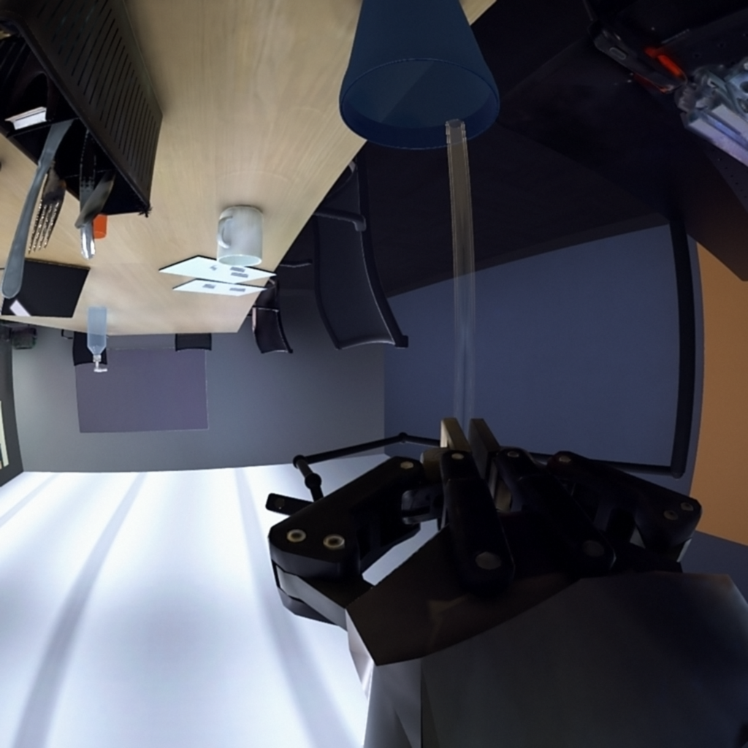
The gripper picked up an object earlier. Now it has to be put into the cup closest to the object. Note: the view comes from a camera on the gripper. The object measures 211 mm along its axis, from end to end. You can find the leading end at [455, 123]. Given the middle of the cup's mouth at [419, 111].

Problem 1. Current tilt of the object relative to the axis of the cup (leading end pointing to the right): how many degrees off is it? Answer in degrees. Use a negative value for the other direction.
+1
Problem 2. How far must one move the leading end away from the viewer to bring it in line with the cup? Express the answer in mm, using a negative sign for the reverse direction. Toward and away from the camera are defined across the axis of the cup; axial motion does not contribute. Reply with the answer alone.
+1.2
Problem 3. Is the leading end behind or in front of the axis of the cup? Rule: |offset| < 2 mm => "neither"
neither
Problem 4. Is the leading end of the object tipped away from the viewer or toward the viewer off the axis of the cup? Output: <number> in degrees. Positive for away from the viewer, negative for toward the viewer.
0
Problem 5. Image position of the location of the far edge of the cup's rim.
[425, 148]
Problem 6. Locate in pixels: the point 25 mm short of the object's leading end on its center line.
[458, 163]
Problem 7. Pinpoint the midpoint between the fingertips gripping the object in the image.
[461, 436]
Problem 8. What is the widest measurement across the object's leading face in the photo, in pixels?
18
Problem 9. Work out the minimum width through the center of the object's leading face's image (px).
10
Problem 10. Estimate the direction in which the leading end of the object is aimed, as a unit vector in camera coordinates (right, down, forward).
[0.00, -1.00, -0.07]
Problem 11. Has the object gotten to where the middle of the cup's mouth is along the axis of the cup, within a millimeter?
No
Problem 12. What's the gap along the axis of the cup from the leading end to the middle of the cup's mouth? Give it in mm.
10.8 mm
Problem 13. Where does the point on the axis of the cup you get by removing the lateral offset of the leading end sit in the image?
[420, 126]
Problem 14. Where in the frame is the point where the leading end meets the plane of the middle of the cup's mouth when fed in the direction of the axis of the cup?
[453, 108]
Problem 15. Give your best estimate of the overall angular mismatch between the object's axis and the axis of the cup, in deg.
1
